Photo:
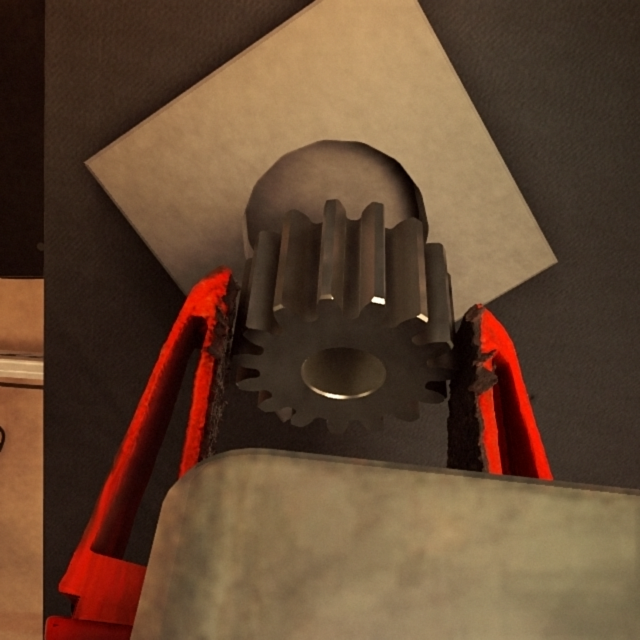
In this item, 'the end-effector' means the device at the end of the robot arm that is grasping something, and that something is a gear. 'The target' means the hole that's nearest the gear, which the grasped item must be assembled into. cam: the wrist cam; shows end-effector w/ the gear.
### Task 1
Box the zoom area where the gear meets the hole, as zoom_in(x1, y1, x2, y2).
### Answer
zoom_in(150, 40, 510, 400)
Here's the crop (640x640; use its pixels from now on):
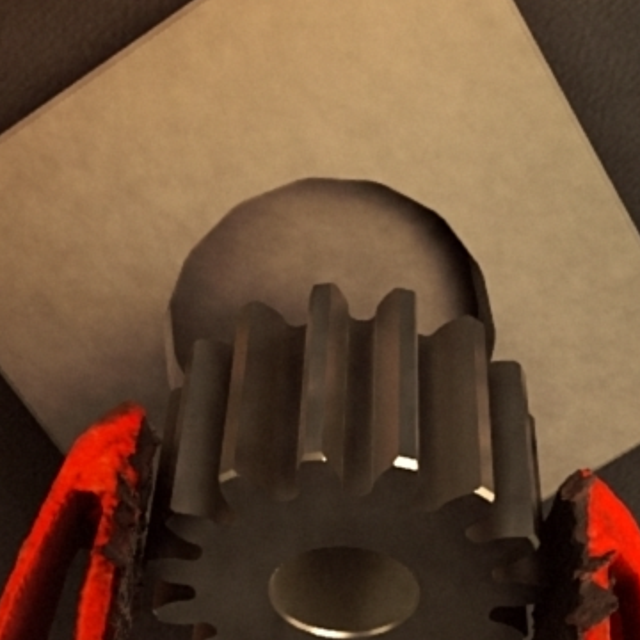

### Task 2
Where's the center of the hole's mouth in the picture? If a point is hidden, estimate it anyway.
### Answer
(329, 345)

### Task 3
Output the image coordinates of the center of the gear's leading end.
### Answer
(350, 420)

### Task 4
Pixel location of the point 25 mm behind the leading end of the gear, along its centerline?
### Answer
(343, 591)

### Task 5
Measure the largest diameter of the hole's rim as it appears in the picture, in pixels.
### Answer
332 px

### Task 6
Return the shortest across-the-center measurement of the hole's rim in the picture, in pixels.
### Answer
317 px

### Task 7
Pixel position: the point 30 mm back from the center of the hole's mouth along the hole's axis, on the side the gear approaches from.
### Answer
(343, 413)

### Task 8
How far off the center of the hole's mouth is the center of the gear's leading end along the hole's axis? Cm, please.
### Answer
3.46 cm

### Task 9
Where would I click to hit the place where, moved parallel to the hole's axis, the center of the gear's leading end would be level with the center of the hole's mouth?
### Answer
(333, 341)

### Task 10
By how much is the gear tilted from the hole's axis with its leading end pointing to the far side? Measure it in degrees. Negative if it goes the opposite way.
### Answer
-26

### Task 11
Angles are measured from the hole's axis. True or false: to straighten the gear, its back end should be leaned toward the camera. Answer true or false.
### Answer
true

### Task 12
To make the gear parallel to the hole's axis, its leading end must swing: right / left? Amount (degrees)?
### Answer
left, 10°

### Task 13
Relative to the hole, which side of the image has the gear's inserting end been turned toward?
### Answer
Right

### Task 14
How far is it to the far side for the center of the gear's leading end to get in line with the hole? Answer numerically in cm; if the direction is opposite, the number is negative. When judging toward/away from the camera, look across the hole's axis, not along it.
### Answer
0.05
